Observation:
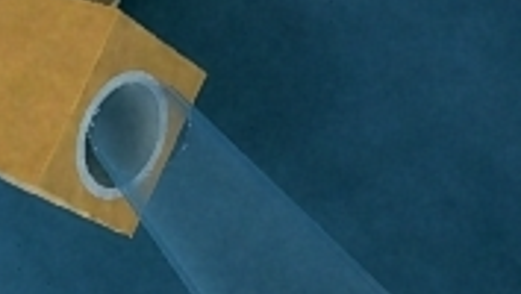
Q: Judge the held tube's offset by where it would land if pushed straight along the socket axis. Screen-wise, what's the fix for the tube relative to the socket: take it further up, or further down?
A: Take it further down on the screen.

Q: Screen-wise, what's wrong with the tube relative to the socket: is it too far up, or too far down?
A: It's too far up on the screen.

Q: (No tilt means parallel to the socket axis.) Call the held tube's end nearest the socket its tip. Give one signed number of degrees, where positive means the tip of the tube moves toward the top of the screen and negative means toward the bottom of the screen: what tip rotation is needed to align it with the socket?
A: -11

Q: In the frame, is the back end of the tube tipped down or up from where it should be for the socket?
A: down

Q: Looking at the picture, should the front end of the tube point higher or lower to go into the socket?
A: lower

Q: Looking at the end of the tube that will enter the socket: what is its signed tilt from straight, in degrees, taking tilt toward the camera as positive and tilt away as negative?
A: -33°

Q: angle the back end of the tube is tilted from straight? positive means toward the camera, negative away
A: +33°

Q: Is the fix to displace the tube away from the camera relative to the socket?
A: Yes
